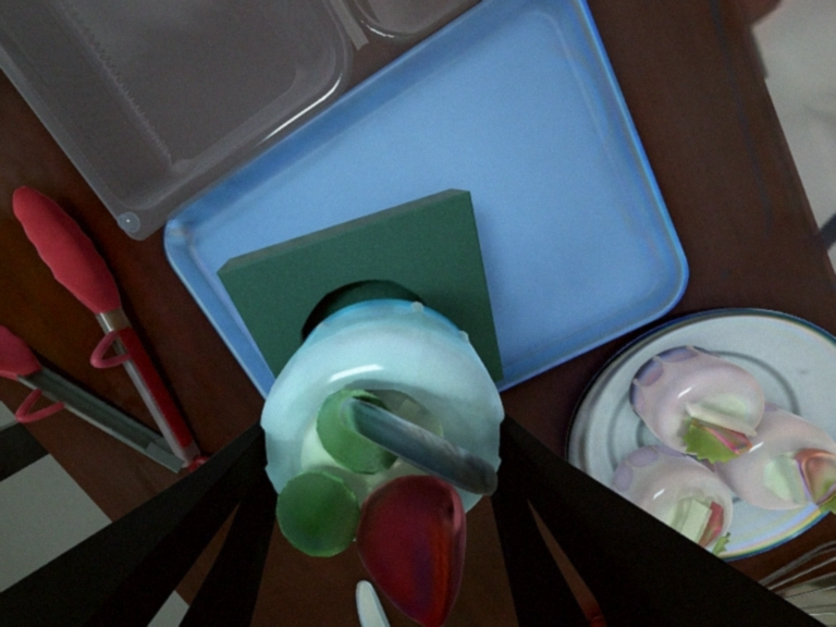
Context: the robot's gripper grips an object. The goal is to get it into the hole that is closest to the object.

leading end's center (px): [387, 388]
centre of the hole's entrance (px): [371, 344]
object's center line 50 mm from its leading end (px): [383, 505]
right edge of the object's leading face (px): [479, 364]
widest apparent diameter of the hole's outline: 138 px
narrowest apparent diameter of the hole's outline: 119 px
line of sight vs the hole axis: 28.3°
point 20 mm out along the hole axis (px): [377, 364]
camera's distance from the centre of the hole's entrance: 17.7 cm
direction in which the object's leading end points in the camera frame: [-0.06, -0.31, 0.95]
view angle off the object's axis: 30.1°
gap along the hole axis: 53.8 mm
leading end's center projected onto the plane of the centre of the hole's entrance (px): [367, 326]
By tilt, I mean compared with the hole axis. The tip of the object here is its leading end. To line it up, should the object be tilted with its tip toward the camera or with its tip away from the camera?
Tilt it 7.5° with its tip toward the camera.
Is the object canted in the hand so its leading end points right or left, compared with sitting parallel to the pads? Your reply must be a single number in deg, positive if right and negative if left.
0.6
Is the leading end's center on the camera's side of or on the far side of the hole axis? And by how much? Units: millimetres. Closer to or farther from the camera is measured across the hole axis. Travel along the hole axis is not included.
camera's side, 10.1 mm
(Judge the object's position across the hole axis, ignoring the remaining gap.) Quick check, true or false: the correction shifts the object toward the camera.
False
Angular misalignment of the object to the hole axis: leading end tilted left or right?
right
